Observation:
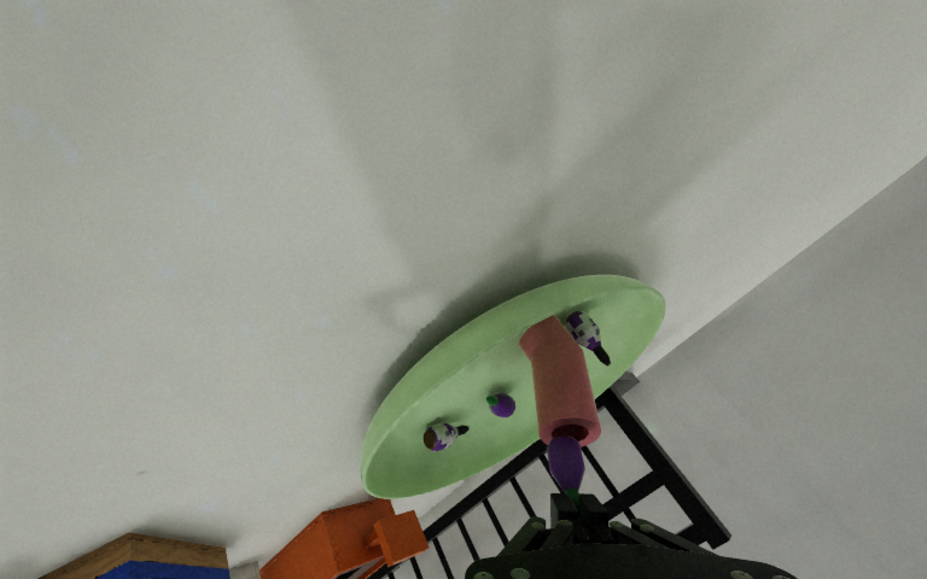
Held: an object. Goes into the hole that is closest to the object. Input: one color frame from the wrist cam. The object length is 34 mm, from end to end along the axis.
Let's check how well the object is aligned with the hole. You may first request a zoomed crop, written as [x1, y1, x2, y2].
[490, 400, 620, 530]
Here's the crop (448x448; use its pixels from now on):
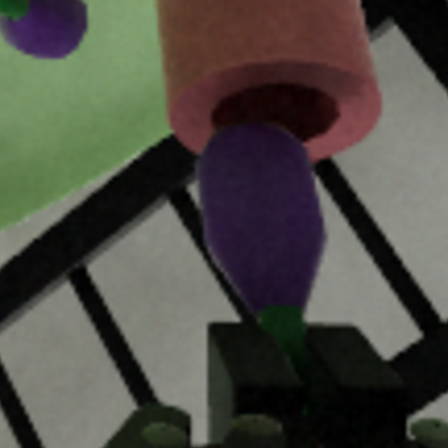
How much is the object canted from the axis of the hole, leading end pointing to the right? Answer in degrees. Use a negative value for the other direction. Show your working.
Leading end at (247, 138)
20 mm back along its center line: (275, 289)
If it were straight, that would be at (270, 291)
The difference has a component of 5.1 px to the right
At about 8.2 px/mm, that's 5.1 / 8.2 = 0.6 mm
Its back end leans asin(0.6 / 20) = 2° that way, so its leading end points to the left
Answer: -2
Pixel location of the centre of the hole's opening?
(274, 116)
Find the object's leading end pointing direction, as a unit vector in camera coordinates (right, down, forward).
[0.01, -0.65, 0.76]
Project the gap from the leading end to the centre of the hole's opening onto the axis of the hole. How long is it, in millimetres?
3.1 mm
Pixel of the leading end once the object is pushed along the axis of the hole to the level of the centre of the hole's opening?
(244, 117)
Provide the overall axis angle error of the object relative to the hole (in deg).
2°
